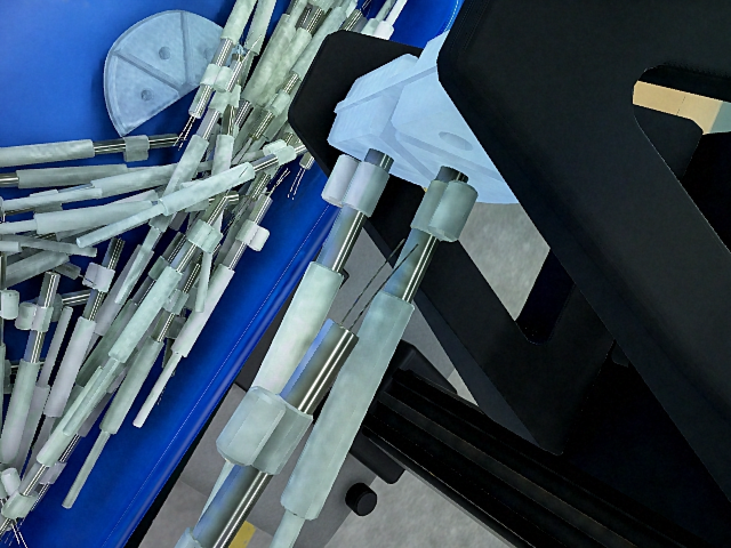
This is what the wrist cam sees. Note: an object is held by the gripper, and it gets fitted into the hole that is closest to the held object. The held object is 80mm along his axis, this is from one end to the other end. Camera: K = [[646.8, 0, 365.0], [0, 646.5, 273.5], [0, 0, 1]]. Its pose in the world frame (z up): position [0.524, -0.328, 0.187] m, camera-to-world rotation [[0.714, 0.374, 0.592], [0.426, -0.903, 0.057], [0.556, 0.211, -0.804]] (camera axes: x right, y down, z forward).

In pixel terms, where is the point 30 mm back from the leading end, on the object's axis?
(231, 523)

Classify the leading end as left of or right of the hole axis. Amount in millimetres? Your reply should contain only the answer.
Right, 0.1 mm

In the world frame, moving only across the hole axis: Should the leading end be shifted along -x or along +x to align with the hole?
+x

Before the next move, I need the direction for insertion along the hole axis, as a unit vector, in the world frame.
[0.00, 1.00, 0.00]

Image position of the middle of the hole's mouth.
(457, 138)

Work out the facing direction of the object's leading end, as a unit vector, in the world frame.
[0.11, 0.99, 0.06]

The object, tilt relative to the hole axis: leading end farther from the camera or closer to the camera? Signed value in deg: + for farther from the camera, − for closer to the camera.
1

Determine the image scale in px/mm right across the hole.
10.2

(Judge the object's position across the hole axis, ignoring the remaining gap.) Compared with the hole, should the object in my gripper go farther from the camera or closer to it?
It should go farther from the camera.

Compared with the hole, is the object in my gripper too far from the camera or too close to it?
It's too close to the camera.

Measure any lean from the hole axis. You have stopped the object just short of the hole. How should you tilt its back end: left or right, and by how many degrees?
Right, 7°

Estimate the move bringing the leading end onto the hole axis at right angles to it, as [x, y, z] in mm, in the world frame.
[1.9, 0.0, -2.6]

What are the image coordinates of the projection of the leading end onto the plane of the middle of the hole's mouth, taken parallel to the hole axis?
(462, 129)

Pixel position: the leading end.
(410, 240)

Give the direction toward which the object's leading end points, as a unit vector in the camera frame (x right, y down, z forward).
[0.54, -0.84, 0.07]

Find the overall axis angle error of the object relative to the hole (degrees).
7 degrees
